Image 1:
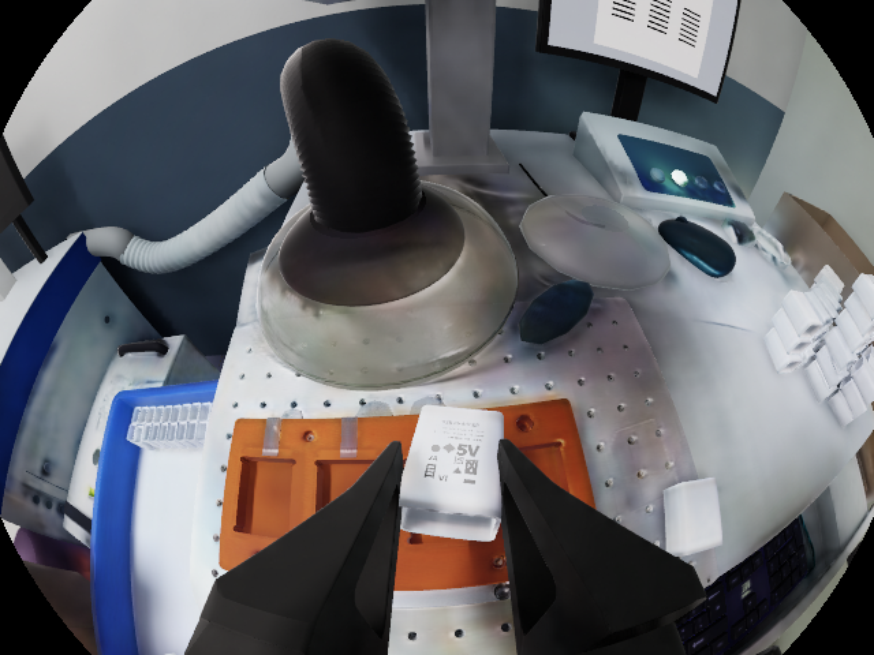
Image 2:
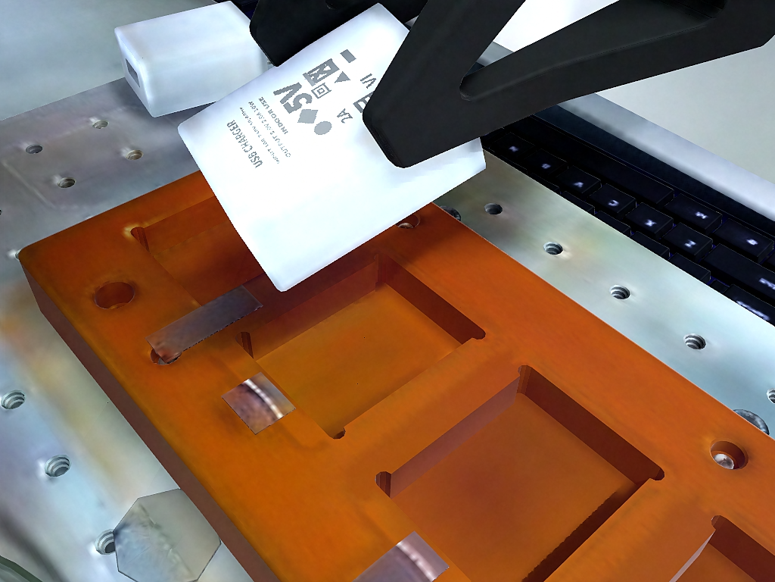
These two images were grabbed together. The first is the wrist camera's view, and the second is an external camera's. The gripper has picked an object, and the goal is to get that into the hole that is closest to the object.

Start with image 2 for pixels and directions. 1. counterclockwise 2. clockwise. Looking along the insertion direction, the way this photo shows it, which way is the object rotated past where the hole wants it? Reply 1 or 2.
2
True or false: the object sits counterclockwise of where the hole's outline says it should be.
False.
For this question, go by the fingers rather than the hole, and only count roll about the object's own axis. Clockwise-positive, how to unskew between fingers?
-9°
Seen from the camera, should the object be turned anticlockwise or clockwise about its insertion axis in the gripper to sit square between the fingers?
Anticlockwise
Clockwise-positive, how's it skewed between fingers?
+9°
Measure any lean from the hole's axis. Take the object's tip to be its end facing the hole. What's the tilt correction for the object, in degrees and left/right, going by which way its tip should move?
16° left
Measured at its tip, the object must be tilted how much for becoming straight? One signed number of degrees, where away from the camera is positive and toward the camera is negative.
-12°
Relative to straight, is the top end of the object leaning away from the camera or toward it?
It leans 12 degrees toward the camera.
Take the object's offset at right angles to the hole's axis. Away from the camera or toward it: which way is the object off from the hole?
away
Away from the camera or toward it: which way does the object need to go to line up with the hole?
toward
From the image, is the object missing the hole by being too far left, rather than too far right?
Yes
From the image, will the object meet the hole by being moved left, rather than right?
No
